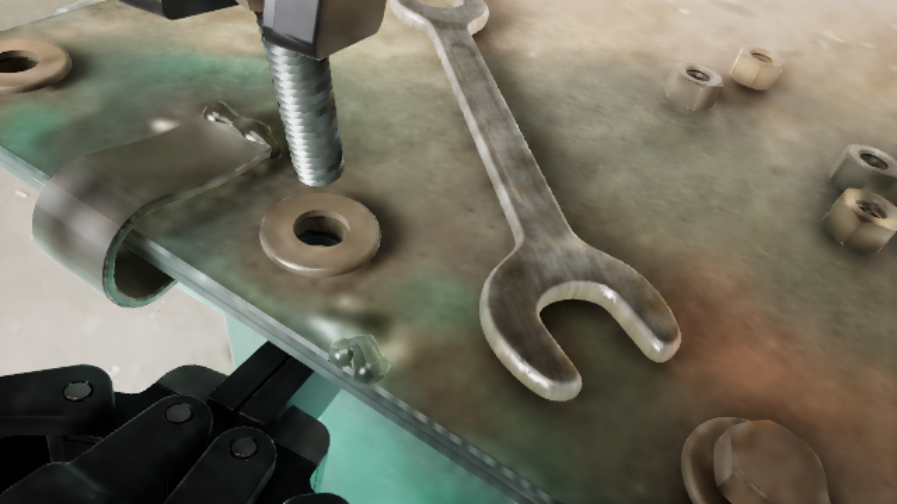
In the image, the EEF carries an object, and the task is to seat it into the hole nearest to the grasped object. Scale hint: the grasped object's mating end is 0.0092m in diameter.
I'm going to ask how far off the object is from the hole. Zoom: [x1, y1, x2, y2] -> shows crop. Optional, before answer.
[150, 0, 510, 360]
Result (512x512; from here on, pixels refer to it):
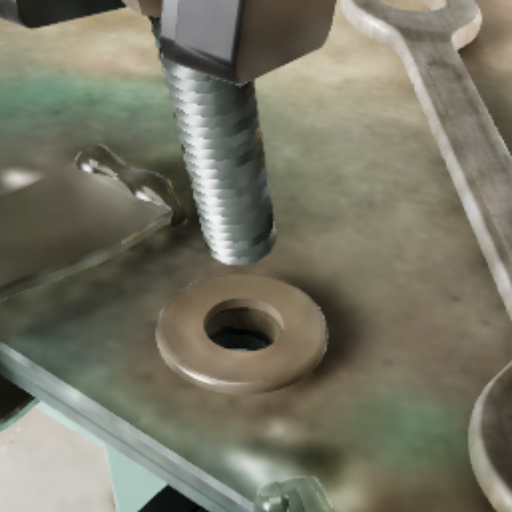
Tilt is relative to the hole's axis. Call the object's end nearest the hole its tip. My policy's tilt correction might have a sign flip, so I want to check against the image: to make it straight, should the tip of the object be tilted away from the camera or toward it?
The tip should be tilted toward the camera.
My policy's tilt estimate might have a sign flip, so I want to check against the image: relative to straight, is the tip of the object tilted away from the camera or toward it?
The tip is tilted away from the camera.
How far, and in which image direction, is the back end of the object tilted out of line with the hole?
8° to the left
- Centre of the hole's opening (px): [243, 324]
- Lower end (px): [241, 241]
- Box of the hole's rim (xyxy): [203, 298, 283, 352]
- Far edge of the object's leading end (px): [241, 213]
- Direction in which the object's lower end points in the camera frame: [-0.05, 0.51, 0.86]
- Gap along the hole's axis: 14.5 mm
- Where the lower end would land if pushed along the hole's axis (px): [240, 323]
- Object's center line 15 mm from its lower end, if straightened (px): [243, 140]
